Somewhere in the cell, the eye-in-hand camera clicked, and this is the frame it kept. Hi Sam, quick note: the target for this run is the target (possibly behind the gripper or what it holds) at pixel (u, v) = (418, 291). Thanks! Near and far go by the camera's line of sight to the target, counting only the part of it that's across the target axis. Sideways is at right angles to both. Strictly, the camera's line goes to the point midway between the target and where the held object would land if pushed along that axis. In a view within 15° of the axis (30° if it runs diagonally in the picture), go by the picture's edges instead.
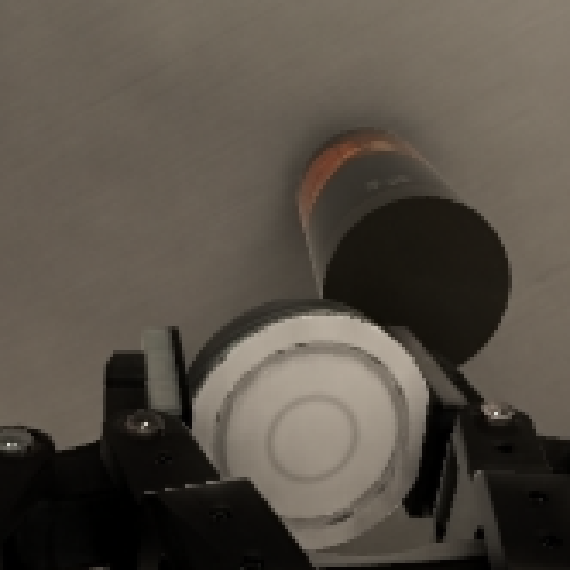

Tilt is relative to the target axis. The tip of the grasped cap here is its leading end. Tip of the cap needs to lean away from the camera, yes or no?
No
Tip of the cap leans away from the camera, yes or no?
Yes
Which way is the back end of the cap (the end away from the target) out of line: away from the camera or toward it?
Toward it
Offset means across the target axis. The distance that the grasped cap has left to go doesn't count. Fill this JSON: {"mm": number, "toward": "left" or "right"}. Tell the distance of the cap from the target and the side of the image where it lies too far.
{"mm": 28.7, "toward": "left"}
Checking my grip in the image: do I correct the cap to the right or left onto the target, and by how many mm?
Right, 28.7 mm
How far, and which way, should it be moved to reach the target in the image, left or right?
28.7 mm right
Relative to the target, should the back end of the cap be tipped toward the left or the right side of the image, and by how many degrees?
Toward the left side, 12 degrees
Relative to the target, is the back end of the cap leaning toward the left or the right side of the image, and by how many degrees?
Toward the right side, 12 degrees
